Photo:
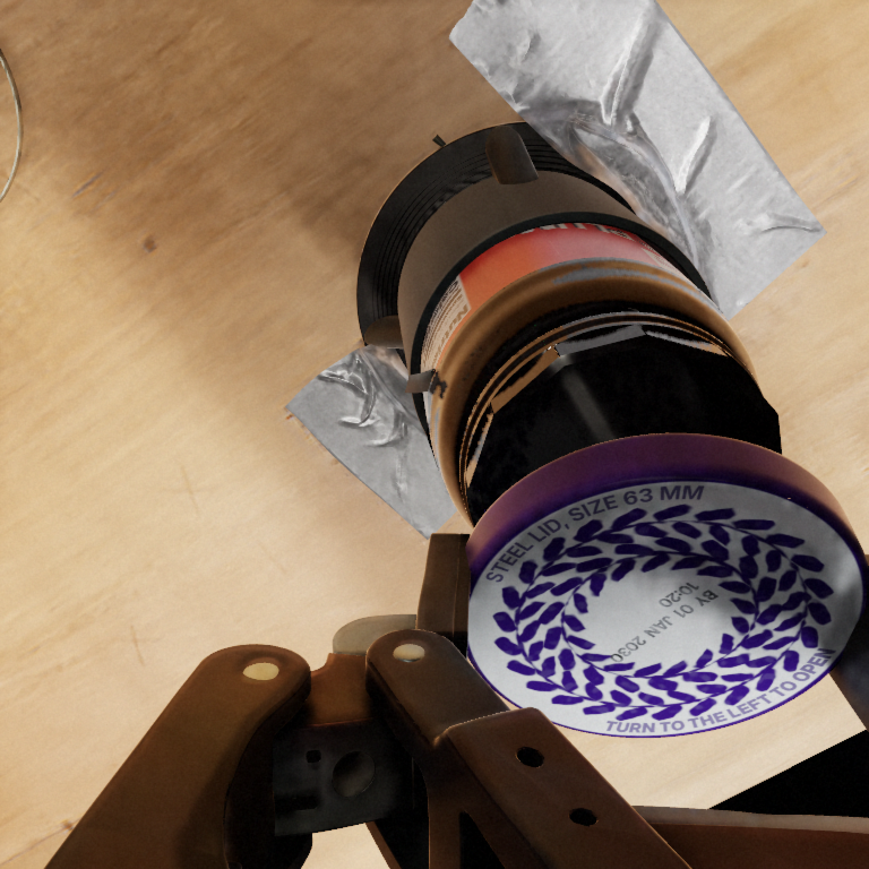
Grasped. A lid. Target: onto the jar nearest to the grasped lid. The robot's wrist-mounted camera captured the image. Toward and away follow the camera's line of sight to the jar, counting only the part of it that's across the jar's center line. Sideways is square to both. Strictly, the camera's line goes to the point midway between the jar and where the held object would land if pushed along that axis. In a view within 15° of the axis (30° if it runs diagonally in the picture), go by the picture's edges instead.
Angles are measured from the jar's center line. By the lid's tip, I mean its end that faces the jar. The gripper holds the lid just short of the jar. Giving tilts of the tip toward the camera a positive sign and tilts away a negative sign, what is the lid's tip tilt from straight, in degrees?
+11°

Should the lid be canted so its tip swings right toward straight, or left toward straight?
Left

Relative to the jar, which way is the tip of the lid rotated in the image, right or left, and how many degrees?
Right, 12 degrees

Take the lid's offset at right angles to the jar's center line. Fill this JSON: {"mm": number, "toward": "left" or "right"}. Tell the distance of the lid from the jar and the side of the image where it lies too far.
{"mm": 4, "toward": "left"}

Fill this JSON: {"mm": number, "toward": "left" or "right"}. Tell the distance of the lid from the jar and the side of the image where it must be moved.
{"mm": 4, "toward": "right"}

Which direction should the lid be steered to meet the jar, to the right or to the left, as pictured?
It should be steered to the right.

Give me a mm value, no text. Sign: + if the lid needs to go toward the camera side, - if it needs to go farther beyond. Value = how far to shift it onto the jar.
7

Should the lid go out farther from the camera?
No

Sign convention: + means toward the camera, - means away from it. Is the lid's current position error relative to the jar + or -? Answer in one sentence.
The error is -.
